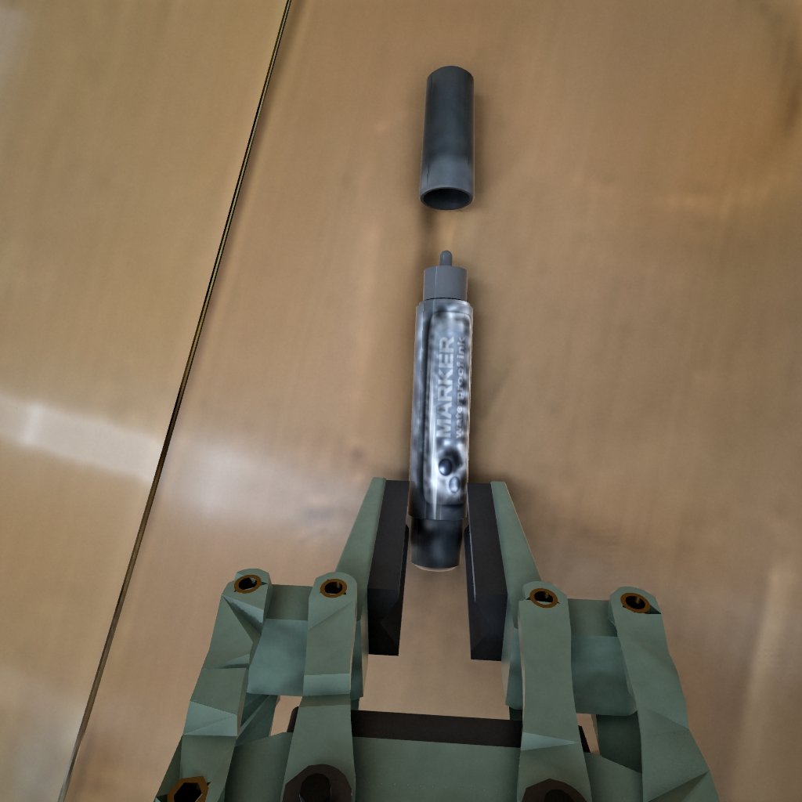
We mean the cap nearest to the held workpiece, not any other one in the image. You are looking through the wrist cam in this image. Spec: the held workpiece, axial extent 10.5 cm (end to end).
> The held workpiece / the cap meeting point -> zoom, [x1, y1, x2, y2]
[330, 160, 610, 440]
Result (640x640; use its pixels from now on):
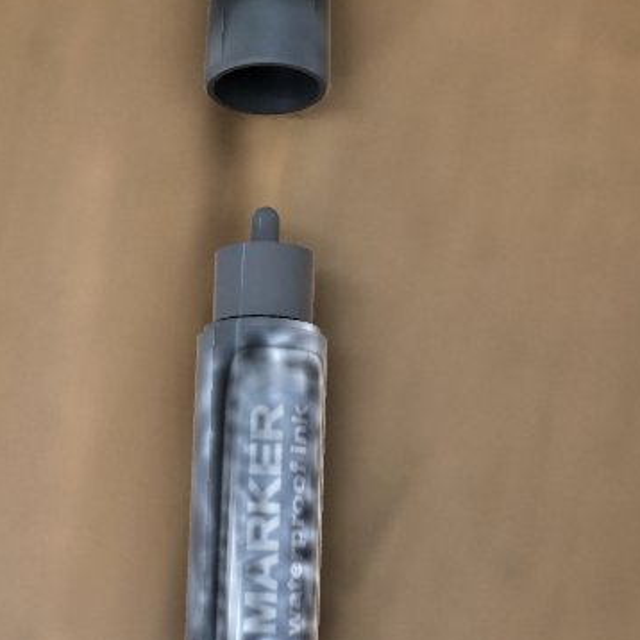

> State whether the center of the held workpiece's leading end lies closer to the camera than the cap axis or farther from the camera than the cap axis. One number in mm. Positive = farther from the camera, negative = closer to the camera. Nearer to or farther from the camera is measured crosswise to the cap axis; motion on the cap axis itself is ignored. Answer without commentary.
-3

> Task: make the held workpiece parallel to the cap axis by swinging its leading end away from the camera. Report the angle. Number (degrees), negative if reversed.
1.9

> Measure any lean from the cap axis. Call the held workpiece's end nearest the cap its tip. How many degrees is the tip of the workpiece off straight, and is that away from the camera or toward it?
1.9°, toward the camera

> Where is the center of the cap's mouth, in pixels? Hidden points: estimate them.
[266, 90]

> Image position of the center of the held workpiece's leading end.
[266, 206]

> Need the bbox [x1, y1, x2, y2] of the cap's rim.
[214, 65, 319, 112]

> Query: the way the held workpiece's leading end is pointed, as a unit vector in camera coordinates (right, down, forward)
[0.04, -1.00, 0.04]

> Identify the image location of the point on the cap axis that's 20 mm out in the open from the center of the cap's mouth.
[262, 219]

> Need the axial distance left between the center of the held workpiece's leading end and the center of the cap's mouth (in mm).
19 mm

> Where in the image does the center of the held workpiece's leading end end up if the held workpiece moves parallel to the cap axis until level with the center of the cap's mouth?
[270, 81]

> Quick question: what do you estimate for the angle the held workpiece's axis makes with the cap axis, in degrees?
1.9°
